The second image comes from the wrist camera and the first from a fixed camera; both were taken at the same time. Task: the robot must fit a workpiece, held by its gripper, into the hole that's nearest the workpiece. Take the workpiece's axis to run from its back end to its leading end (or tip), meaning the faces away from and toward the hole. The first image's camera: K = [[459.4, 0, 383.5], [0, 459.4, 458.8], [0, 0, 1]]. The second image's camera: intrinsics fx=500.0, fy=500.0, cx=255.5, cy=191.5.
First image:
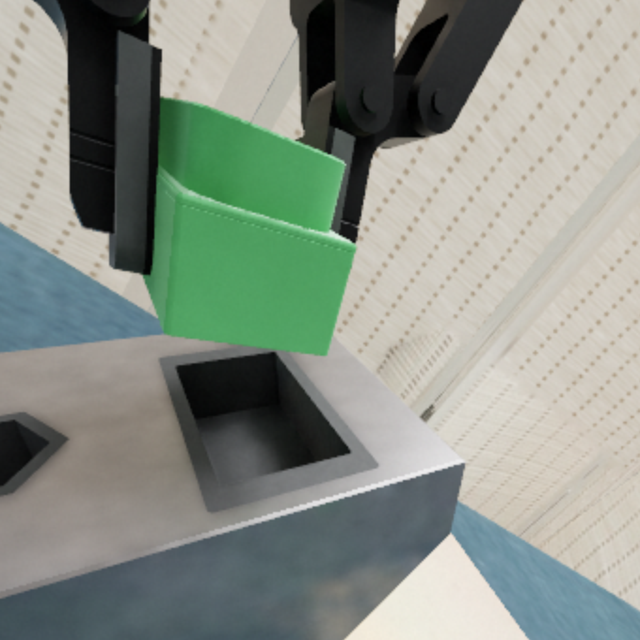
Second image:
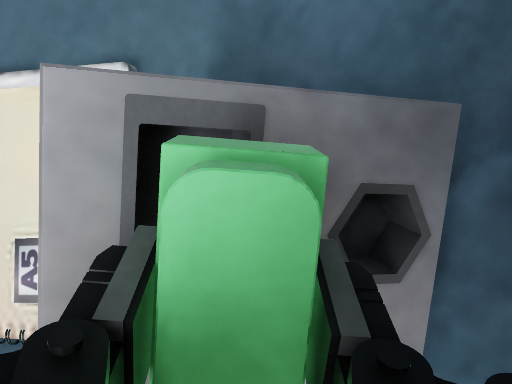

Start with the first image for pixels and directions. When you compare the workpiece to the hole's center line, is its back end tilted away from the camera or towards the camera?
Away
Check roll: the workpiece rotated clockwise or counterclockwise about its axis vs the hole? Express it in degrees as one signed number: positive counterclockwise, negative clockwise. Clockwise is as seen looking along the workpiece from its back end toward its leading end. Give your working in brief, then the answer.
Across its leading end, its midline runs from (143, 281) to (281, 307)
Matched to the hole, that would run from (143, 281) to (281, 307)
So it's rolled about 0°
Answer: 0
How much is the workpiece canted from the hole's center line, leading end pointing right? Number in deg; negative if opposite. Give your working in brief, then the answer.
Leading end at (218, 295)
30 mm back along its center line: (238, 153)
If it were straight, that would be at (196, 144)
The difference has a component of 41.6 px right
At about 5.11 px/mm, that's 41.6 / 5.11 = 8.1 mm
Its back end leans asin(8.1 / 30) = 16° that way, so its leading end points left
Answer: -16
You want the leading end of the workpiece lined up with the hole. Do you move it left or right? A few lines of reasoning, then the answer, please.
Leading end at (218, 295), hole at (253, 404)
Gap along the axis ≈ 31.5 mm
Pushed straight in, it lands at (234, 407)
Its miss has a component of 18.7 px left
Scale that way ≈ 3.66 px/mm
Offset = 18.7 / 3.66 = 5.1 mm
Answer: Right
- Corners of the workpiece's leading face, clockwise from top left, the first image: (130, 246), (248, 272), (328, 357), (164, 335)
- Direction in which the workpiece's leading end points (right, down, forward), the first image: [-0.31, 0.83, 0.47]
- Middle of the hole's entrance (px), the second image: (190, 235)
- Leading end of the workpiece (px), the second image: (234, 270)
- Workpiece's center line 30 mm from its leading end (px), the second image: (232, 324)
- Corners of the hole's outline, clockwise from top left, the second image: (138, 123), (251, 130), (234, 332), (129, 339)
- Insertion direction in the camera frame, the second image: [-0.30, -0.19, 0.93]
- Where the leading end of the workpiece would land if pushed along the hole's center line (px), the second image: (207, 235)
